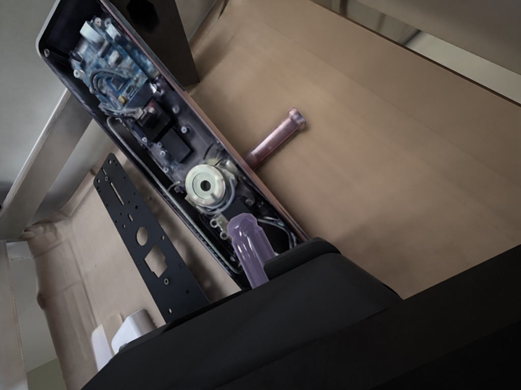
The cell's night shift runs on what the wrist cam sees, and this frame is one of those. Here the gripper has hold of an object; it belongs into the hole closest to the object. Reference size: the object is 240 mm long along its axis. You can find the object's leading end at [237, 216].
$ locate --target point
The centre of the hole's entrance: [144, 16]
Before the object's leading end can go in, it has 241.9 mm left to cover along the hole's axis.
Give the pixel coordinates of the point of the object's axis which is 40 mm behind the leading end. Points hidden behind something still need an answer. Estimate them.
[263, 269]
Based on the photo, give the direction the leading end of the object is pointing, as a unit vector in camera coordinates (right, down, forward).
[-0.45, -0.88, 0.14]
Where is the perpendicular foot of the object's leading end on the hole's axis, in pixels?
[235, 216]
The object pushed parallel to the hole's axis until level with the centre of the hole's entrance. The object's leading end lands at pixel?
[147, 19]
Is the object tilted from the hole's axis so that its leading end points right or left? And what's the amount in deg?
left, 1°
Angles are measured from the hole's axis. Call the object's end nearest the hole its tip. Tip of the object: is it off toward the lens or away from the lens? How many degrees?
Toward the lens, 6°
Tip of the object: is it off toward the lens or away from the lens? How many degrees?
Toward the lens, 6°
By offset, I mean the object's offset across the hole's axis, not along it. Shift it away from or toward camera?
Toward
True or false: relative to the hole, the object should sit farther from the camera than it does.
False
